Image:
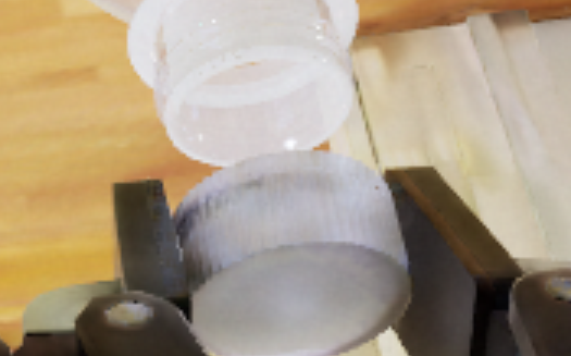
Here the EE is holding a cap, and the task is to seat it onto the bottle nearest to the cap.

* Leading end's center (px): [279, 219]
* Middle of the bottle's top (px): [259, 114]
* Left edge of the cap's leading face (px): [170, 240]
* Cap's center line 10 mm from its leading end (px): [292, 280]
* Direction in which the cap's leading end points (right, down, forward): [-0.07, -0.77, 0.64]
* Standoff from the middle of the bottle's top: 9.3 mm
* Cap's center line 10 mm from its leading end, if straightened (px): [292, 283]
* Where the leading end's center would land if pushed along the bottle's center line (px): [268, 163]
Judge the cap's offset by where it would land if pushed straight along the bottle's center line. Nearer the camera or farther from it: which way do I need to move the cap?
Nearer the camera.
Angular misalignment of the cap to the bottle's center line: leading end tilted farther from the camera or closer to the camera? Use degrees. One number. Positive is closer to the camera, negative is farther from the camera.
-5
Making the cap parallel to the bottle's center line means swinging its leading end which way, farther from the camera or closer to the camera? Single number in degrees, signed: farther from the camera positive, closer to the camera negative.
-5
